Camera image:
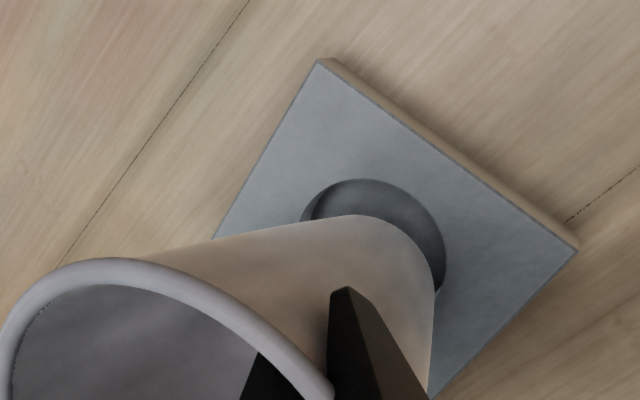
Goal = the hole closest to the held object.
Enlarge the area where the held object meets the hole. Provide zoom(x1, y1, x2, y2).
zoom(210, 50, 560, 400)
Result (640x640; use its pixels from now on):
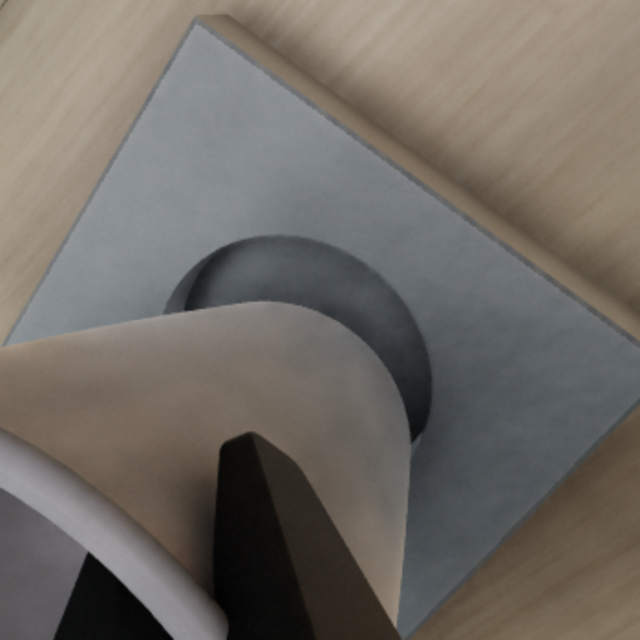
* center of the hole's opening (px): (286, 375)
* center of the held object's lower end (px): (282, 425)
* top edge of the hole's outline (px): (290, 235)
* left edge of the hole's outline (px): (155, 357)
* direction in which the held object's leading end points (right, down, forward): [0.42, -0.25, 0.87]
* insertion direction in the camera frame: [0.37, -0.25, 0.90]
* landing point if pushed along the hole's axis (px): (292, 413)
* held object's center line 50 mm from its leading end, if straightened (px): (195, 536)
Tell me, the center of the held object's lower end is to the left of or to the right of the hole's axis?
right
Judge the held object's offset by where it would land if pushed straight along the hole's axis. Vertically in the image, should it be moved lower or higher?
Higher
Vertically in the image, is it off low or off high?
Low
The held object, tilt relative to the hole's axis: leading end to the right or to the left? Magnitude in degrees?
right, 3 deg
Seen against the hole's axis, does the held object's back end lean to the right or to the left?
left
